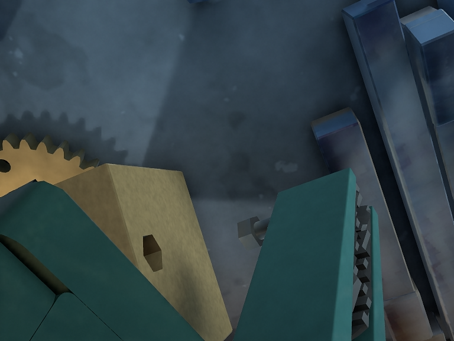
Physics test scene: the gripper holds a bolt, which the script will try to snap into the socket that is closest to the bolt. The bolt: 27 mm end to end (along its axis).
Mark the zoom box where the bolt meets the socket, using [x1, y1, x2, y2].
[110, 151, 300, 341]
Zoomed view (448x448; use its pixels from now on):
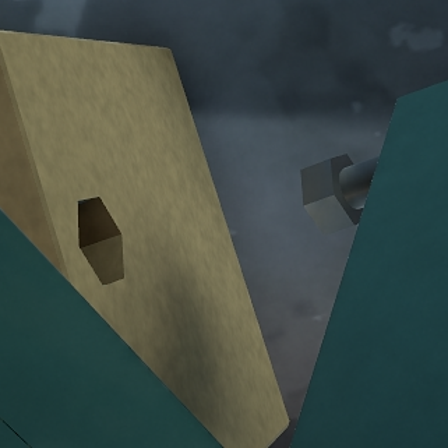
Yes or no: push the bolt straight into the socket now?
No. Swing the bolt's tail end 12° away from the camera, pivoting on its leading end. Move the bolt 4.3 mm up in the image and 14.1 mm toward the camera. Then slide it straight in.
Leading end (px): [320, 199]
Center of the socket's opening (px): [101, 240]
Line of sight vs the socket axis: 63°
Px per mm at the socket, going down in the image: 7.4
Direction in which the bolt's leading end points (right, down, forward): [-0.82, 0.37, 0.44]
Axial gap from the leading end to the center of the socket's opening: 27.4 mm
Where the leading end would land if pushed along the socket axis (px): [151, 255]
